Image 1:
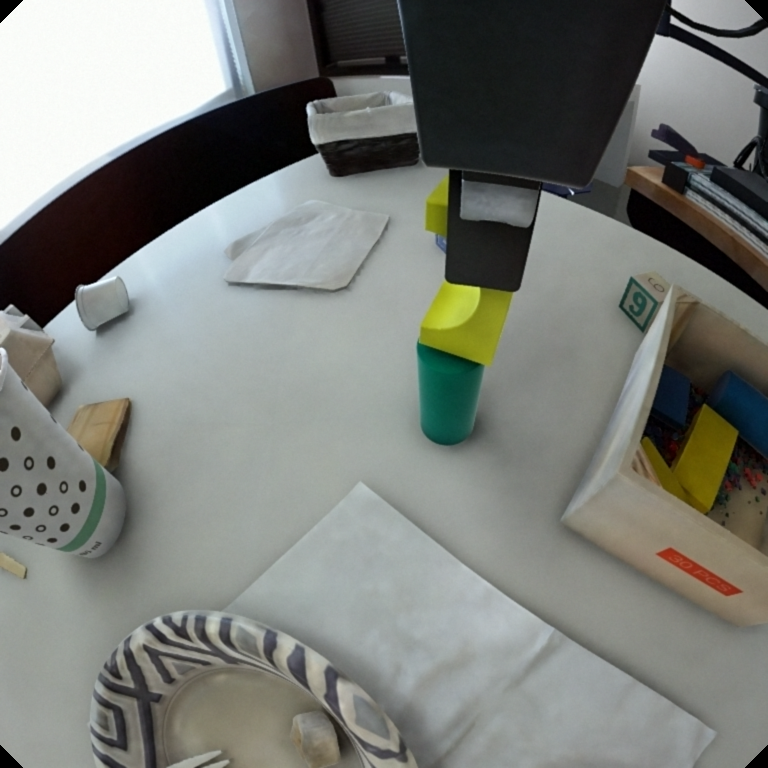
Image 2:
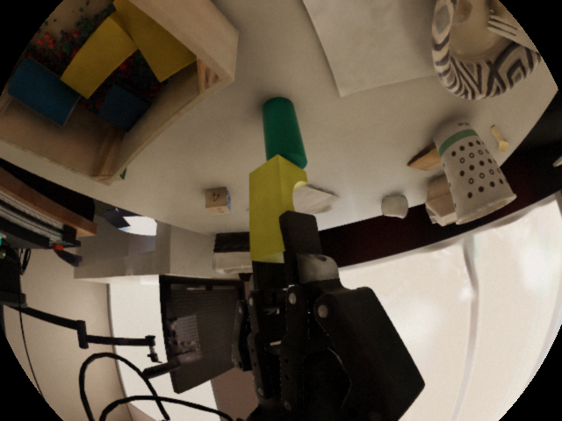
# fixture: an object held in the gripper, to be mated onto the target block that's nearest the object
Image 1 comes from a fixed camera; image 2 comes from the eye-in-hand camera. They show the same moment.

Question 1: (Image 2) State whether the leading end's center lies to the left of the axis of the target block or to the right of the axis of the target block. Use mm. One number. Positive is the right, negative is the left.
-7.5
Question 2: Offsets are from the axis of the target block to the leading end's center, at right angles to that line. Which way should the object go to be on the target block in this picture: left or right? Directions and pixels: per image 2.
right
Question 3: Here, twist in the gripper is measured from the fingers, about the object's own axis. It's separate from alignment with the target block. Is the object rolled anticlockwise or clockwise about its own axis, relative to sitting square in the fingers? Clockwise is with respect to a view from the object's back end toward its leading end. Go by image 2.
Clockwise
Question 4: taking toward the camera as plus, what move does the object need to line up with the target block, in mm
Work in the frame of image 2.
+1.9 mm
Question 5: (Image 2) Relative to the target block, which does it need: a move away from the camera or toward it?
toward
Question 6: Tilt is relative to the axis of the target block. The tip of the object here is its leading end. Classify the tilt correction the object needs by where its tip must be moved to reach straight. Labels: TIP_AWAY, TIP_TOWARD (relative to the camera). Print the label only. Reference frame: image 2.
TIP_TOWARD
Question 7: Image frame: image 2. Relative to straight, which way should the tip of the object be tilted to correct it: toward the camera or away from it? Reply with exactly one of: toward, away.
toward
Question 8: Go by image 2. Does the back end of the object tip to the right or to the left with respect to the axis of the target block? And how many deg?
Left, 2°
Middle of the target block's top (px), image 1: (452, 345)
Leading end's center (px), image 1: (465, 329)
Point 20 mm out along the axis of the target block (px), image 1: (453, 307)
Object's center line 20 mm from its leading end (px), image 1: (472, 292)
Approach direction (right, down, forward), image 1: [0.11, 0.59, 0.80]
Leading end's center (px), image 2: (277, 172)
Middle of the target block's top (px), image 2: (287, 165)
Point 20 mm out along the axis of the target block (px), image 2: (291, 190)
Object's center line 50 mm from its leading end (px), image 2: (283, 241)
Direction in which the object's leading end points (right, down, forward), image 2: [-0.08, -0.91, 0.42]
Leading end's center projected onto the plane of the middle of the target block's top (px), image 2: (277, 168)
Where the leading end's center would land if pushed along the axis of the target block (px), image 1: (464, 335)
